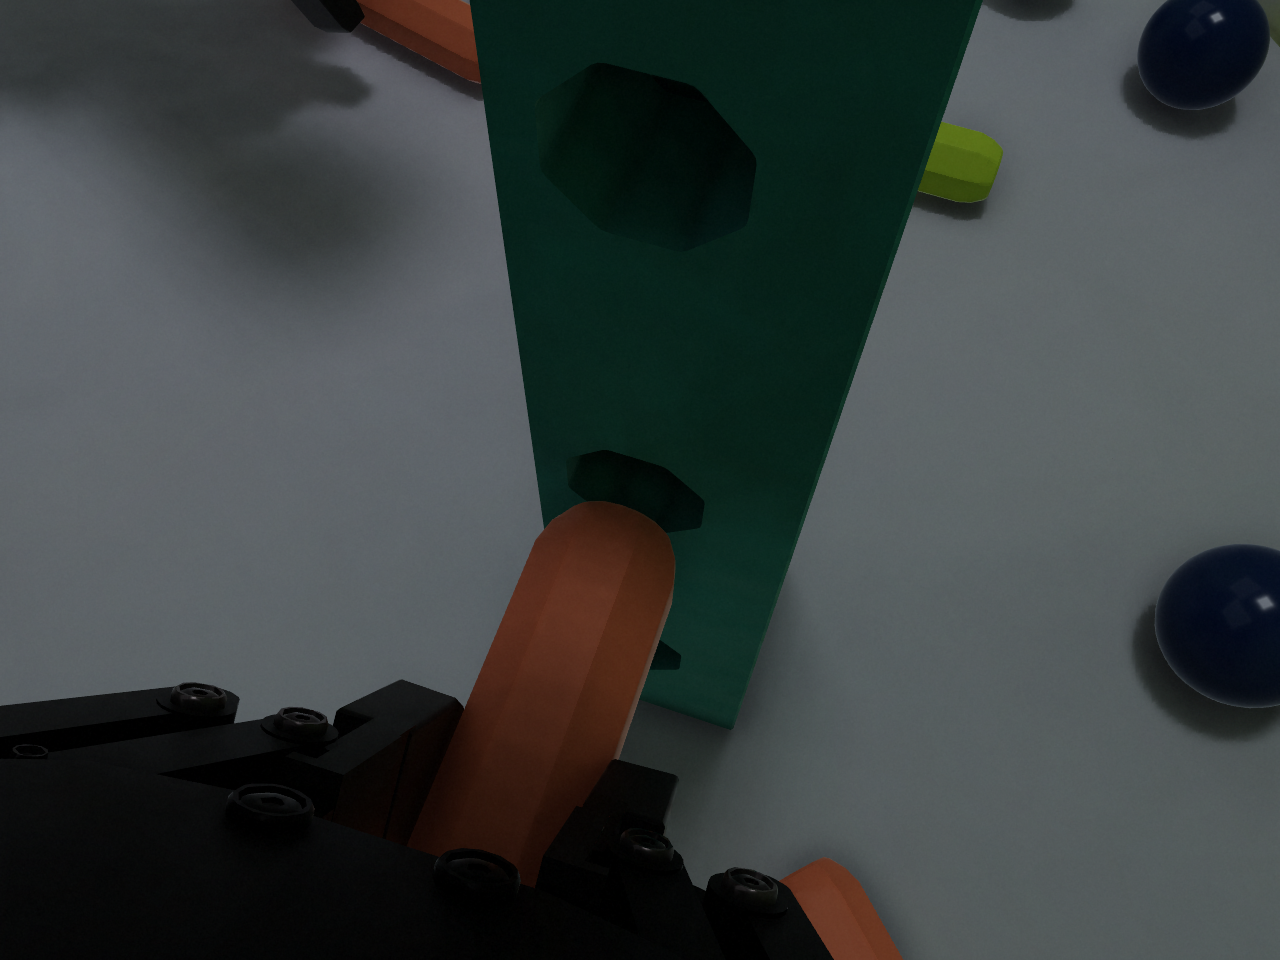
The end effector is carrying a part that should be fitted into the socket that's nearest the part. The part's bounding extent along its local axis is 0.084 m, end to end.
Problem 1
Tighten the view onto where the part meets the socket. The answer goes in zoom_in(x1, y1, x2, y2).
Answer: zoom_in(420, 250, 1010, 840)
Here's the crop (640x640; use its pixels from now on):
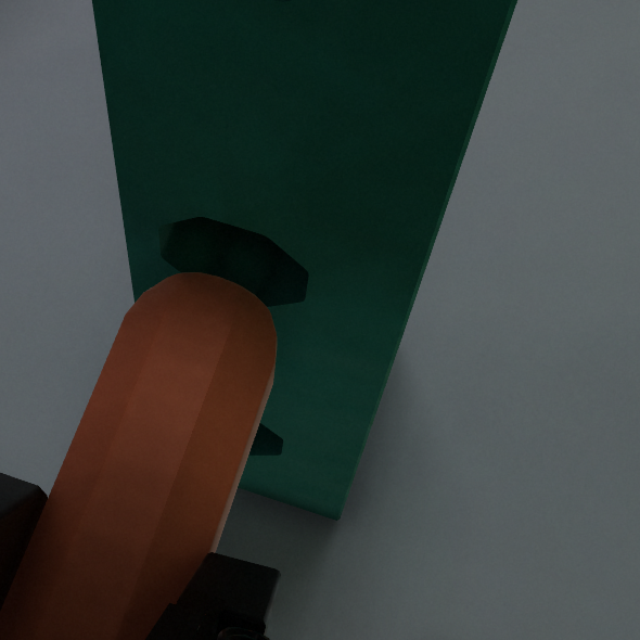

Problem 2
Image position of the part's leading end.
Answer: (218, 300)

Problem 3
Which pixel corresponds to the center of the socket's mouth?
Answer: (232, 264)

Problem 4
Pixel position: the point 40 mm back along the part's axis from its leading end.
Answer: (97, 618)

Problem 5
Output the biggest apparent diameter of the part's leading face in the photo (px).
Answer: 125 px

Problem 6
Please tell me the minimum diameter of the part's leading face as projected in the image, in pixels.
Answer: 51 px

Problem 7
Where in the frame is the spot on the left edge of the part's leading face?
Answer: (159, 277)

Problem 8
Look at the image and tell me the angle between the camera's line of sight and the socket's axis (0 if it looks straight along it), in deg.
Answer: 64 deg

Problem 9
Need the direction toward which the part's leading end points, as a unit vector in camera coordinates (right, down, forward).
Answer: [0.32, -0.83, 0.45]

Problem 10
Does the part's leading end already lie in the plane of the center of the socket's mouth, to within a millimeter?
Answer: no

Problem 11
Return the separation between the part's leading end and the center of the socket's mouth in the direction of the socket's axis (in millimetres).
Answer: 6.6 mm

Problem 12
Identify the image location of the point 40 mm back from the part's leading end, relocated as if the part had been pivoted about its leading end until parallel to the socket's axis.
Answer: (96, 617)

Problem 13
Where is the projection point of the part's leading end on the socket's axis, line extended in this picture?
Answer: (215, 308)

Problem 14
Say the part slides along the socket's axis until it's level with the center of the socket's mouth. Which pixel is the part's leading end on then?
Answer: (236, 255)

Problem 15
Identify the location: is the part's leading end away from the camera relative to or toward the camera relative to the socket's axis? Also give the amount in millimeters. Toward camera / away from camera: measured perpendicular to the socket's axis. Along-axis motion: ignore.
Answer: toward, 2.7 mm

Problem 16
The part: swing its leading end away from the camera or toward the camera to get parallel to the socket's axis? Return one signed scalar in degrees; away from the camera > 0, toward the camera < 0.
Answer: 0
